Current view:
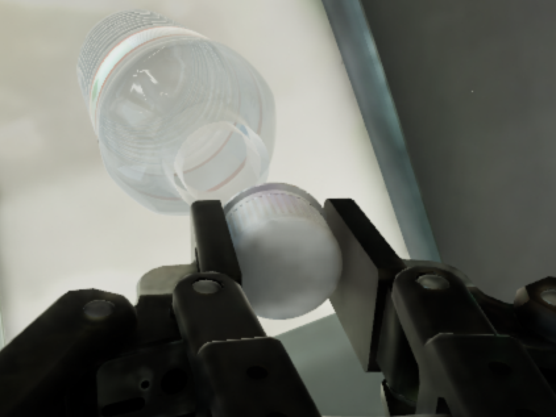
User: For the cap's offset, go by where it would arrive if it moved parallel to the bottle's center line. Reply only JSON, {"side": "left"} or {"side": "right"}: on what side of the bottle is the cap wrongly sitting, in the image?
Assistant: {"side": "right"}
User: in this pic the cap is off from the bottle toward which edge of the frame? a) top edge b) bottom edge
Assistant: b
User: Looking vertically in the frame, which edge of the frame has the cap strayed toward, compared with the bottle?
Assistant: The bottom edge
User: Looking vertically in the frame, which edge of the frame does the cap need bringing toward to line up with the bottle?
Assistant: The top edge
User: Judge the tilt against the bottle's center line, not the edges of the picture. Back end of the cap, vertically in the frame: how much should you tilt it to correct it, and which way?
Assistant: 4°, up
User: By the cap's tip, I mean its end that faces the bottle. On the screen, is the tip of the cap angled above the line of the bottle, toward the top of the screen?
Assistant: Yes
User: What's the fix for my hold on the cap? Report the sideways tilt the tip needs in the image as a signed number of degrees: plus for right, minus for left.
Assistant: -7°
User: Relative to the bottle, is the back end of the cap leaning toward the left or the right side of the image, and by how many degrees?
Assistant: Toward the left side, 7 degrees
